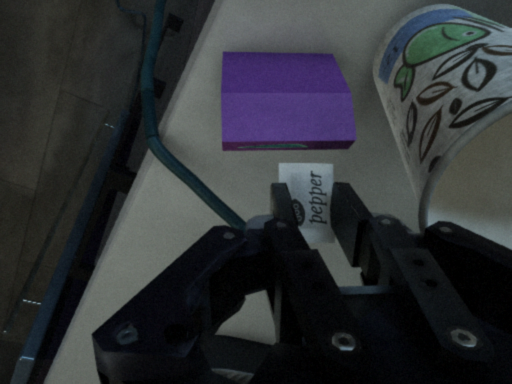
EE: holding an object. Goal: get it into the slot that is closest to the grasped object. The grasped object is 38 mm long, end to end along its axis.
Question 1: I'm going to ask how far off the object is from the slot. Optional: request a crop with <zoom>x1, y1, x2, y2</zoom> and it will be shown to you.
<zoom>180, 80, 380, 280</zoom>
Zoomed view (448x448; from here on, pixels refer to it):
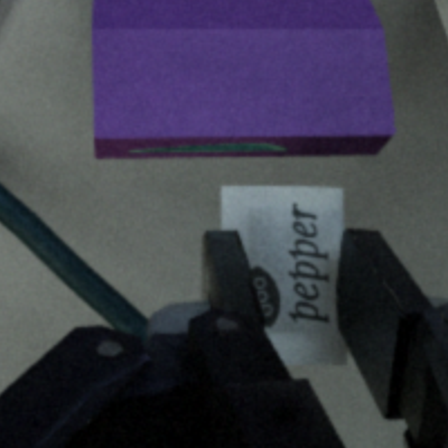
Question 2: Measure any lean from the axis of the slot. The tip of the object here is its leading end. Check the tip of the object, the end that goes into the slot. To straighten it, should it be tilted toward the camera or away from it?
Away from it
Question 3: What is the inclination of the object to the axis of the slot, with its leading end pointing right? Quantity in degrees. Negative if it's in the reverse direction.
3
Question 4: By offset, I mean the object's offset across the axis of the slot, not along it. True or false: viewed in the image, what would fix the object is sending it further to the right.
False
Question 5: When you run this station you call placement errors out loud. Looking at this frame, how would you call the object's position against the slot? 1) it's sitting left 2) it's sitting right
2
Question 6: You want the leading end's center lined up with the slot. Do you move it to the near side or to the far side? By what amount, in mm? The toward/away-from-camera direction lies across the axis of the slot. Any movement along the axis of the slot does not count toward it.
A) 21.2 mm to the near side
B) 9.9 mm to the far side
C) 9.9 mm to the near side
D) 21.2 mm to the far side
C
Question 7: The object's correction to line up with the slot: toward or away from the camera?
Toward
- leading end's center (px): [282, 186]
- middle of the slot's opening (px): [209, 147]
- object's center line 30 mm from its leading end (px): [285, 326]
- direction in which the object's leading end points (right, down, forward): [0.00, -0.99, 0.14]
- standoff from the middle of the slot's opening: 6.4 mm
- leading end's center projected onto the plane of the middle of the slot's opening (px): [280, 158]
